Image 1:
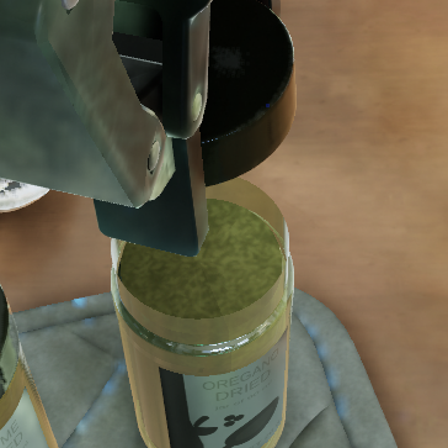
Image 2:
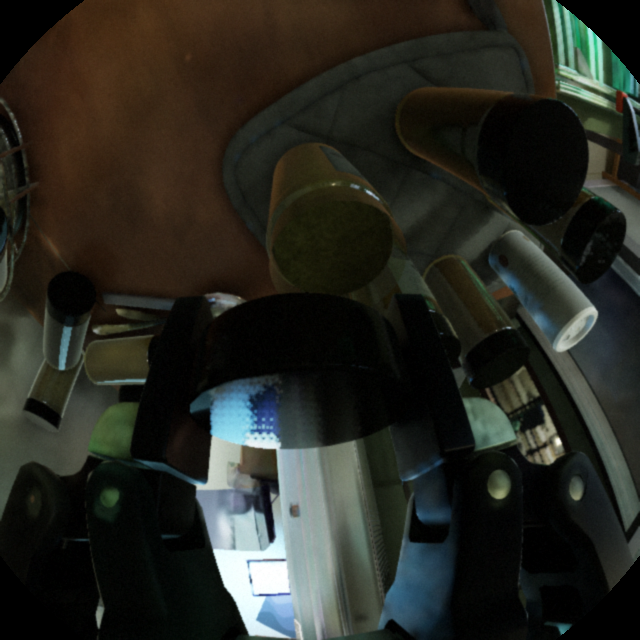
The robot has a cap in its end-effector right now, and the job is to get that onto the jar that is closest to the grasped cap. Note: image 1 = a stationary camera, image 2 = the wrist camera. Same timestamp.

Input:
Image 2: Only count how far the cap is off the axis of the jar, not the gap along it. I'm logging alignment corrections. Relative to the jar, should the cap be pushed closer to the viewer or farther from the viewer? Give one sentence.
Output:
It should be pushed closer to the viewer.
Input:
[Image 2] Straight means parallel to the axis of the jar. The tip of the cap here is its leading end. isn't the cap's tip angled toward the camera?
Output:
yes
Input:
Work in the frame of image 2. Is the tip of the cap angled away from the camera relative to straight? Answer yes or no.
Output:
no
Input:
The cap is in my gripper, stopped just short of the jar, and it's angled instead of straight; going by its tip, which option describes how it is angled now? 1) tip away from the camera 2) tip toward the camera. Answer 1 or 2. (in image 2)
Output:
2
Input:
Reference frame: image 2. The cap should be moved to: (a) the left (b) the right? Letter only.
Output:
b
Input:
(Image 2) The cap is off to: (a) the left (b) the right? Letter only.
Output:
a
